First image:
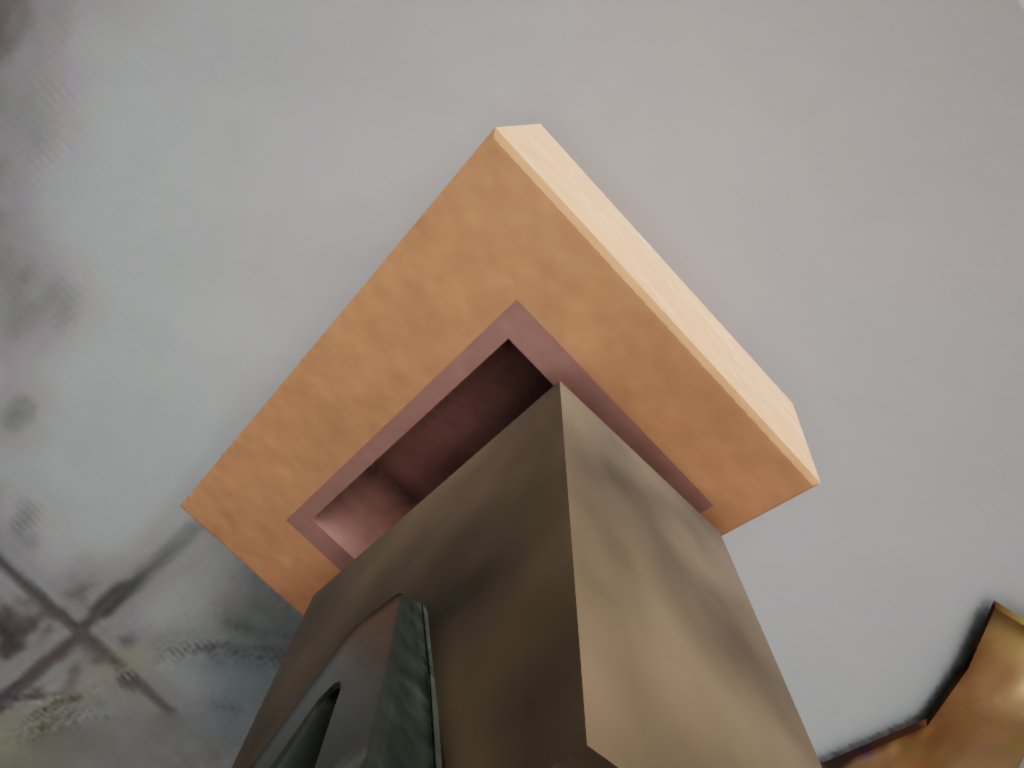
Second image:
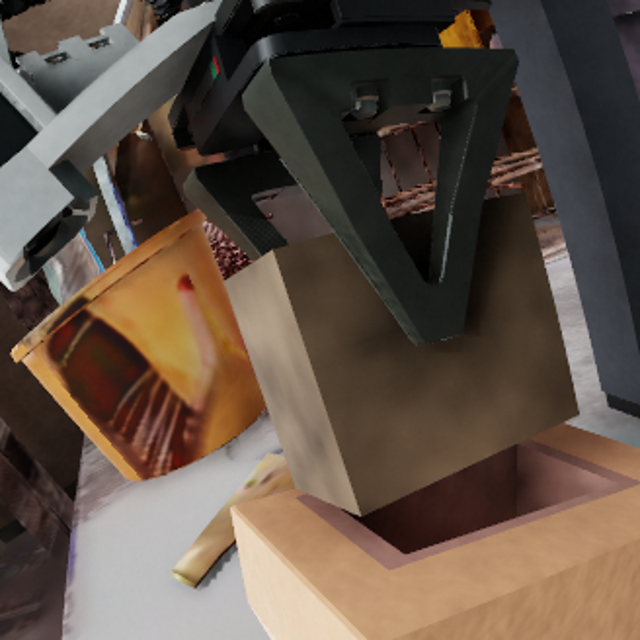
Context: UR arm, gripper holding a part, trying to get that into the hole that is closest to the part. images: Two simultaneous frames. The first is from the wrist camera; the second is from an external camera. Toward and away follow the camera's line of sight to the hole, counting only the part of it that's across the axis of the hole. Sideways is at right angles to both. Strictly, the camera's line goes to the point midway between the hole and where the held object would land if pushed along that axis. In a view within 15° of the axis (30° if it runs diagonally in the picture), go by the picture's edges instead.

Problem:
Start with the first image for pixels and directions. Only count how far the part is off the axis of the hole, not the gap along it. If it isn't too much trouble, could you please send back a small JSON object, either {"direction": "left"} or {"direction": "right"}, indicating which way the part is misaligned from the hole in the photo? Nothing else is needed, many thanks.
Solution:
{"direction": "right"}
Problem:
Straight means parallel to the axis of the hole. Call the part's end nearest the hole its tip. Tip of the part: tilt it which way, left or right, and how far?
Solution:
12.0° to the right
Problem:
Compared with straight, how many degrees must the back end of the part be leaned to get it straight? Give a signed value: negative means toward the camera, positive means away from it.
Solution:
+5.2°
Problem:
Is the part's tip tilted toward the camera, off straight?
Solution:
No.
